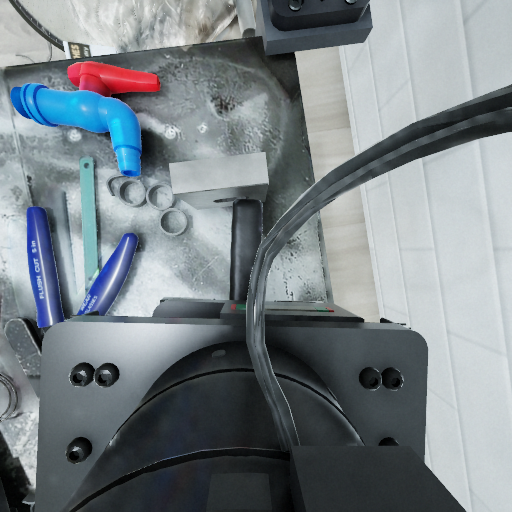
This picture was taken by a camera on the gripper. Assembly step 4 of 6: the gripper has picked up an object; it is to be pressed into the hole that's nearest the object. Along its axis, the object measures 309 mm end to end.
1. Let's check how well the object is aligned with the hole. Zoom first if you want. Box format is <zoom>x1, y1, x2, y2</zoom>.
<zoom>170, 170, 320, 320</zoom>
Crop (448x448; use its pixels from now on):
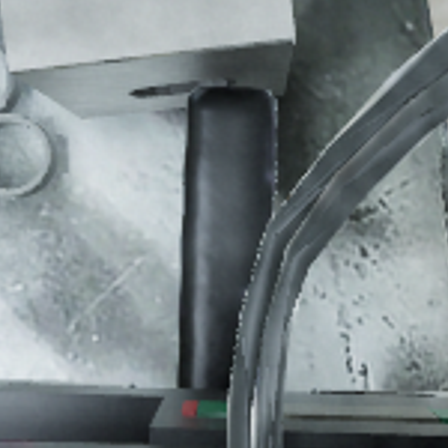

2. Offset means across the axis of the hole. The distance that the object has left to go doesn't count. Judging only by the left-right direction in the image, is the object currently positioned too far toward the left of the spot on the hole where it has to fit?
No

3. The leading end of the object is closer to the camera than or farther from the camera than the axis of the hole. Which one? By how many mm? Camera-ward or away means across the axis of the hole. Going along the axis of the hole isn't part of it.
Hard to tell from this view: somewhere between 16.0 mm closer and 3.0 mm closer. A closer look or another angle would help.

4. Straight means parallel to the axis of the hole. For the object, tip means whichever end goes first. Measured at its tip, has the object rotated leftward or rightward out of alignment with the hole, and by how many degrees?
Rightward, 9°

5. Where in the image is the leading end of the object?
(232, 87)

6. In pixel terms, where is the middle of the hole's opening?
(182, 88)

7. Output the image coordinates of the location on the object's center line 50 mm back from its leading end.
(224, 310)

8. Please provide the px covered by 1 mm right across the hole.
4.2

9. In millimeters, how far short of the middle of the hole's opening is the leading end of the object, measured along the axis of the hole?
3.5 mm

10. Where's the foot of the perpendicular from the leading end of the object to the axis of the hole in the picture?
(184, 102)

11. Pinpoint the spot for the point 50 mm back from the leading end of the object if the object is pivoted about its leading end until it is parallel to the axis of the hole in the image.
(258, 308)

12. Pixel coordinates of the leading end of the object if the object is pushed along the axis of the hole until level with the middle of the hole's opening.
(230, 71)
